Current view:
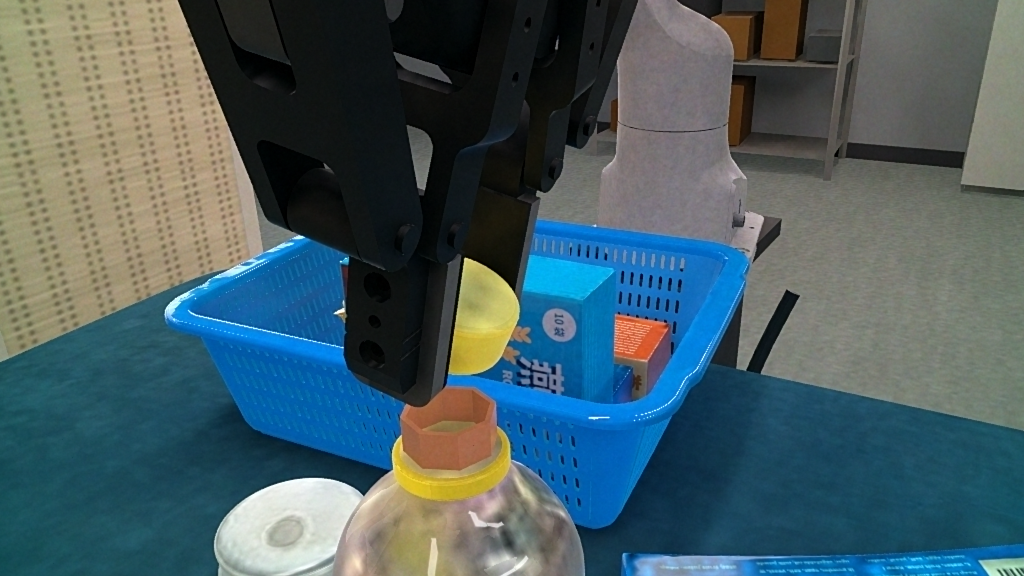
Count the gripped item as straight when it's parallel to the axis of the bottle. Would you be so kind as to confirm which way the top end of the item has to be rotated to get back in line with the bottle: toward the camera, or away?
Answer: Away
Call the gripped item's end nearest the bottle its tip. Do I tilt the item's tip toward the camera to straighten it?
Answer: Yes.
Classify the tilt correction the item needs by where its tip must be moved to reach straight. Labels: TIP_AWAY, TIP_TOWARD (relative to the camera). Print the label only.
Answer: TIP_TOWARD
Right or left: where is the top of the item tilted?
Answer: right
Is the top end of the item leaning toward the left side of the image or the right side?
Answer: Right side
